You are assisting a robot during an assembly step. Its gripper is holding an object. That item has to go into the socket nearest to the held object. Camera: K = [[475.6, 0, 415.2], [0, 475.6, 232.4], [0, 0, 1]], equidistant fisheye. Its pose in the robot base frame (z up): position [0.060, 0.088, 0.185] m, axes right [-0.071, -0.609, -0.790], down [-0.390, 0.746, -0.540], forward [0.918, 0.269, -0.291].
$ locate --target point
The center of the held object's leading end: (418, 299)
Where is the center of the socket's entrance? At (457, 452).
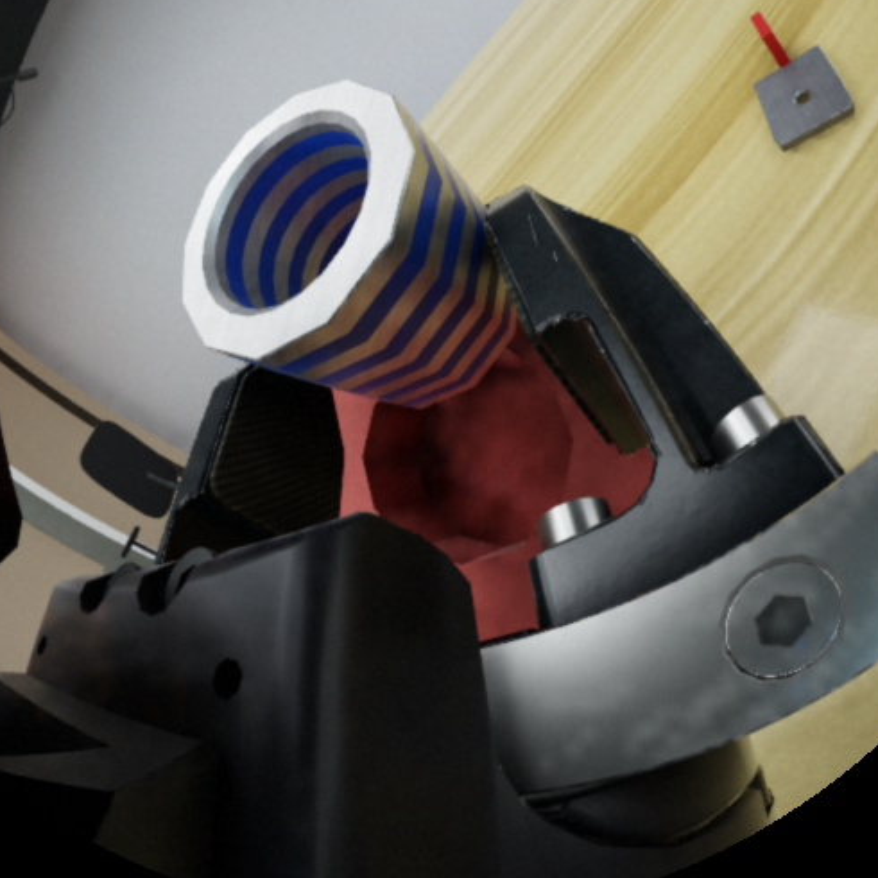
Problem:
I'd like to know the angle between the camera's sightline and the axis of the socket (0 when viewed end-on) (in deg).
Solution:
25
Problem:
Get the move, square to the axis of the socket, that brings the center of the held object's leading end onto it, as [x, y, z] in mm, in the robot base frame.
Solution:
[-26.8, 13.8, -11.8]
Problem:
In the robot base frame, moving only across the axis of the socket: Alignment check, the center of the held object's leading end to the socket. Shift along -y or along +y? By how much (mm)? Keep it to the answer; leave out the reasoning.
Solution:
14 mm +y
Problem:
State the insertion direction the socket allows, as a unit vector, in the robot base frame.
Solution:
[0.49, 0.23, -0.84]
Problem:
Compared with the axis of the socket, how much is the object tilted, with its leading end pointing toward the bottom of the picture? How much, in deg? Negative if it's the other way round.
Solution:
0
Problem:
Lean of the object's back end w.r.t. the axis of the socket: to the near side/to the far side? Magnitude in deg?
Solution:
0°
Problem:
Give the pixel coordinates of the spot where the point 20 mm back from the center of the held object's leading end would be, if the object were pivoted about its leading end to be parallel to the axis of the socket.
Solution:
(365, 264)
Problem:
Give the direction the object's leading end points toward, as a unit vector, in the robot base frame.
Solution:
[0.50, 0.22, -0.84]
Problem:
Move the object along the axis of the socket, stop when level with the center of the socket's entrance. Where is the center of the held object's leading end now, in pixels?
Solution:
(441, 315)
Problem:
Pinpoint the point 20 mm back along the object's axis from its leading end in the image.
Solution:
(365, 265)
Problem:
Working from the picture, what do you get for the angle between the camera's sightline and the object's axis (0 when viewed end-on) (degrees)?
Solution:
35
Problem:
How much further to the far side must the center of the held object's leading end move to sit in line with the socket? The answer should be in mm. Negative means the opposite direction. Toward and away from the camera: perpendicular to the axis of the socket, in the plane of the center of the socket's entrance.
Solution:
-17
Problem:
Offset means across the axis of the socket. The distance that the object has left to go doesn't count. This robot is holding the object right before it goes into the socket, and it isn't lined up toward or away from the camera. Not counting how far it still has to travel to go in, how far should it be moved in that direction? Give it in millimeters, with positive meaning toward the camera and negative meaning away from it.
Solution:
+17 mm
